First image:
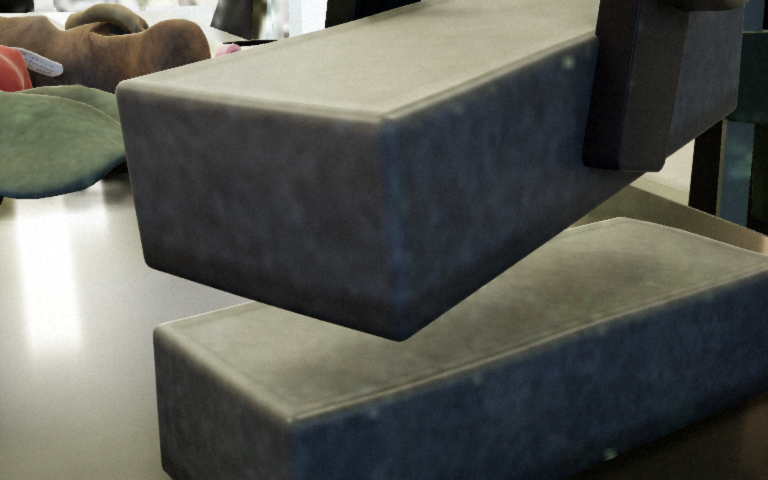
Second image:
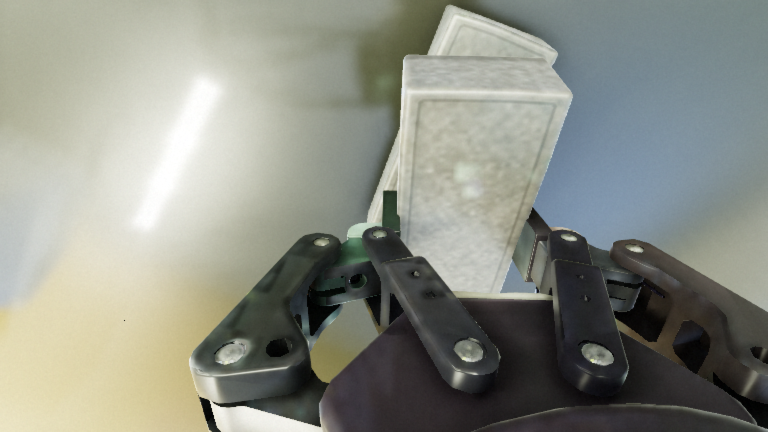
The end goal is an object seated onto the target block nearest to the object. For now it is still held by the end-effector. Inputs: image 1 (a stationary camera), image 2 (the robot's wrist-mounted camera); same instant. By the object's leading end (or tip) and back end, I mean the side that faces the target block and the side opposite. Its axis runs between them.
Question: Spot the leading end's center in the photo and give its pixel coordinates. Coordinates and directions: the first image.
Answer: (494, 178)
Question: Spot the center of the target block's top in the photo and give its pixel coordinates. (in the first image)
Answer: (503, 287)
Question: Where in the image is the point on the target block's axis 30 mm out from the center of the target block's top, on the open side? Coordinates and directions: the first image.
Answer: (506, 134)
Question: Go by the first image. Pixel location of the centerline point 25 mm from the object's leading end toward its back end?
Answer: (491, 42)
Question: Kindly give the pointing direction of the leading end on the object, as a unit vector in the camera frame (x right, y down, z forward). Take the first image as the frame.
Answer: [0.06, 0.93, 0.37]
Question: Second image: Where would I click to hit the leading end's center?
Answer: (449, 194)
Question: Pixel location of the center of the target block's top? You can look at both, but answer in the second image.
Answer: (446, 162)
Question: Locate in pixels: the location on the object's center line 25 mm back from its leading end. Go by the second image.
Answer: (456, 233)
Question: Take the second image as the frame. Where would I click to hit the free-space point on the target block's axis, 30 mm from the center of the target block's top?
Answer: (452, 195)
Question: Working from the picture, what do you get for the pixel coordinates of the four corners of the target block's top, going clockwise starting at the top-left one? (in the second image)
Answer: (452, 9), (563, 52), (442, 263), (363, 241)
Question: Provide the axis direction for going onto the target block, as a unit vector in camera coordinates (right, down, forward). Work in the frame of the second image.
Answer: [0.04, -0.59, 0.81]
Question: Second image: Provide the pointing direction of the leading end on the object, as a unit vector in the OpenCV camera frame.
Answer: [0.02, -0.68, 0.73]
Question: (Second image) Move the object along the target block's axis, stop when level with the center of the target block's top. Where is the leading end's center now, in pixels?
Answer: (445, 170)
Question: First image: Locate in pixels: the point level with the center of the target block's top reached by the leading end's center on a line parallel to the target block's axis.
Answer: (491, 293)
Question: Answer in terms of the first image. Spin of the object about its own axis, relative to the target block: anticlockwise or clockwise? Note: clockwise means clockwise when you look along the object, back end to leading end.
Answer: anticlockwise
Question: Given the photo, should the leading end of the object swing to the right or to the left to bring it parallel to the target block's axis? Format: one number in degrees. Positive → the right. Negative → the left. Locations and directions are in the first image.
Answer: -2.0
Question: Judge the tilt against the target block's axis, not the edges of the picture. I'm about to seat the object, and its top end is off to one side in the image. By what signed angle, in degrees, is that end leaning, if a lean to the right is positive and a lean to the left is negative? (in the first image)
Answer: -2.0°
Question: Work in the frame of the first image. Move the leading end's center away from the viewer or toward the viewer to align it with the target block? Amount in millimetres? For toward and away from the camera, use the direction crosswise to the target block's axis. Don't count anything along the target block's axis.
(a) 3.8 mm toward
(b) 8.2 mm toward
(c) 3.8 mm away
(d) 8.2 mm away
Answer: c
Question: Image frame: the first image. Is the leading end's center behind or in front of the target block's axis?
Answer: in front
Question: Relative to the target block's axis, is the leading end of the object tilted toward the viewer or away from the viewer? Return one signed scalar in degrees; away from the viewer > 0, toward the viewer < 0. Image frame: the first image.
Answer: 6.7
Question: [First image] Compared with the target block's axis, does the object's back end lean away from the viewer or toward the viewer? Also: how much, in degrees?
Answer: toward, 6.7°
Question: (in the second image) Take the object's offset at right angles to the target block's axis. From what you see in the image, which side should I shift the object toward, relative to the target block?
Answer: The right
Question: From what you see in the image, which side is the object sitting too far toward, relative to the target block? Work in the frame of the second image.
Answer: The left
